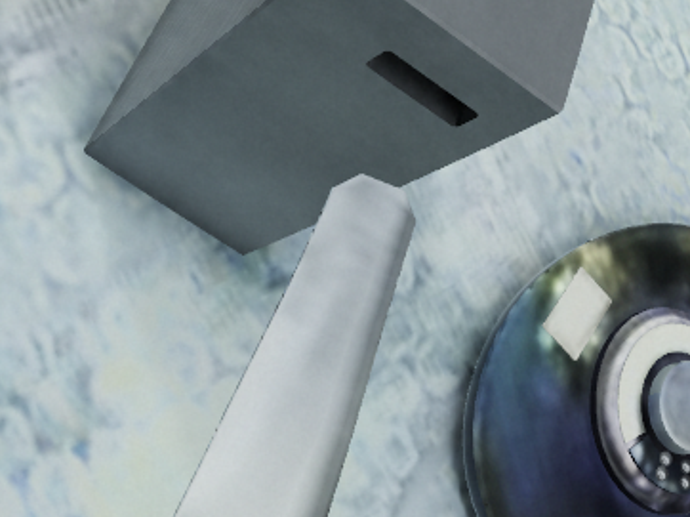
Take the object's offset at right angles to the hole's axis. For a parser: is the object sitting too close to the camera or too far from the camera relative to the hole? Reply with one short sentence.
It is too close to the camera.

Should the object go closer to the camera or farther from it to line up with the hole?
Farther

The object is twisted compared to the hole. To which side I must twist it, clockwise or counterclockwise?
Clockwise

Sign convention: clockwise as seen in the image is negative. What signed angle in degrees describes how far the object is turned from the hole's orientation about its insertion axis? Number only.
22.9

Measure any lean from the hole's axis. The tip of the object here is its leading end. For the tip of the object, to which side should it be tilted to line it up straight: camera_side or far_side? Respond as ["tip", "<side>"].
["tip", "camera_side"]
